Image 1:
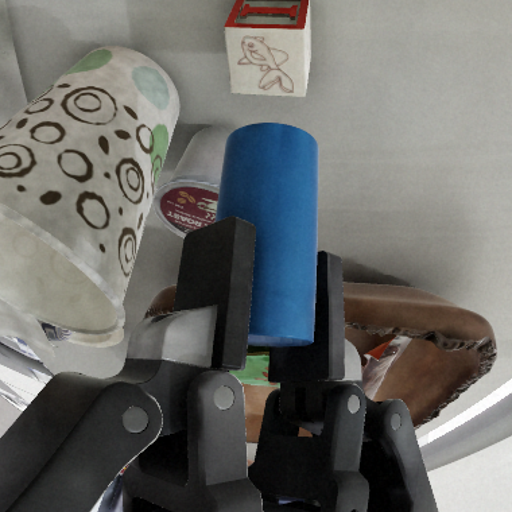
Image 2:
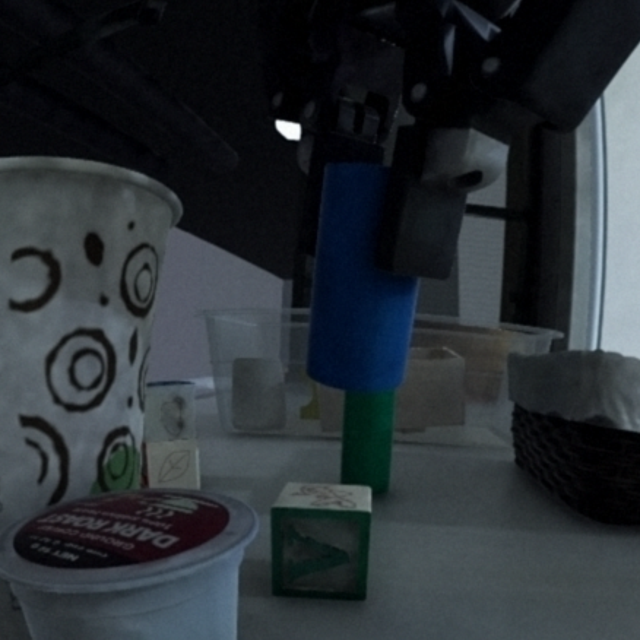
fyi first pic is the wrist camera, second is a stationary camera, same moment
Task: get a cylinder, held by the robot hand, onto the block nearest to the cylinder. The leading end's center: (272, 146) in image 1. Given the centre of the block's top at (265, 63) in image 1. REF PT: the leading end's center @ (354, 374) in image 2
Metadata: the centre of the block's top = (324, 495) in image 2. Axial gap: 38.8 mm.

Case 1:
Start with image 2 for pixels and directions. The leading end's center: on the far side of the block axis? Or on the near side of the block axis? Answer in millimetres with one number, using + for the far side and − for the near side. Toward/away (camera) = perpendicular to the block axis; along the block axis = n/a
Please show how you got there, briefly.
Image 2: leading end at (354, 374), block at (324, 495)
Image 1: leading end at (272, 146), block at (265, 63)
Let g be the gap along the axis, d the offset away from image 2's camera, and s the offset to the right in image 2
s ≈ 7.4 mm
In image 2 it looks 35.7 mm out along the axis: 0.96 g + 0.27 d - 0.01 s = 35.7
In image 1 it looks 24.7 mm out along the axis: 0.56 g - 0.78 d - 0.27 s = 24.7
Solving: g = 39.0 mm, d = -6.2 mm
So: -6.2
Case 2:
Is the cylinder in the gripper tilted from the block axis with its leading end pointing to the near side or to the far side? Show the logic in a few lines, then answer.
If it were straight, the cylinder would be seen about 88° from end-on
It's seen about 71° from end-on
Its tail end leans 88 - 71 = 17° to the near side, so its leading end points to the far side
So: Far side
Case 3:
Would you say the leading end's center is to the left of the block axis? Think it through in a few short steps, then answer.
Leading end at (354, 374), block at (324, 495)
Gap along the axis ≈ 38.8 mm
Pushed straight on, it lands at (348, 501)
Its miss has a component of 23.6 px right
Scale that way ≈ 3.17 px/mm
Offset = 23.6 / 3.17 = 7.4 mm
So: No
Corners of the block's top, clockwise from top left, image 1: (222, 27), (305, 29), (305, 97), (230, 93)
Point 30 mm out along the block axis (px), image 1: (251, 113)
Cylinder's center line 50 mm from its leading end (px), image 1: (258, 305)
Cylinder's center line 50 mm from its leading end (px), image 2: (375, 204)
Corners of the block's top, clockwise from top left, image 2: (285, 481), (371, 485), (371, 511), (270, 506)
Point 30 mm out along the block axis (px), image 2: (328, 401)
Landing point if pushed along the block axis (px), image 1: (286, 76)
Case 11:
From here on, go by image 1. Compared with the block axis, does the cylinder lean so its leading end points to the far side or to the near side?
Near side
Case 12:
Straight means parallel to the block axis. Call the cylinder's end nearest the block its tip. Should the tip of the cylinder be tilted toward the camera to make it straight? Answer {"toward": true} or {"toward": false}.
{"toward": false}
